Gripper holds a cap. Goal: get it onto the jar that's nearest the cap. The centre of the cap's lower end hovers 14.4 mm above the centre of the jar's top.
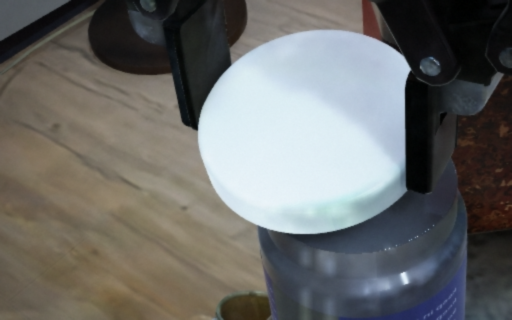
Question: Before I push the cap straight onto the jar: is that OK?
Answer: Not yet. Tilt the cap's top 5° right and 11° away from the camera, pivoting on its lower end. Move the cap 11.2 mm right and 3.4 mm towards the camera. Then slide it straight on.
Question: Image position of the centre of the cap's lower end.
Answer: (315, 137)
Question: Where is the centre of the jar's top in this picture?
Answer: (357, 179)
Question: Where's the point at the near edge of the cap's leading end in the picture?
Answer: (323, 234)
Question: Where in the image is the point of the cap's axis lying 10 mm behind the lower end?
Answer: (310, 115)
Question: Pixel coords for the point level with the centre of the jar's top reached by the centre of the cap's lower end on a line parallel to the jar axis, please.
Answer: (319, 173)
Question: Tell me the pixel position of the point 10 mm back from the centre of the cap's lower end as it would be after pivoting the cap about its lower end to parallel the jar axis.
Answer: (313, 110)
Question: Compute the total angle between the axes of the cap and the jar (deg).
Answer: 12
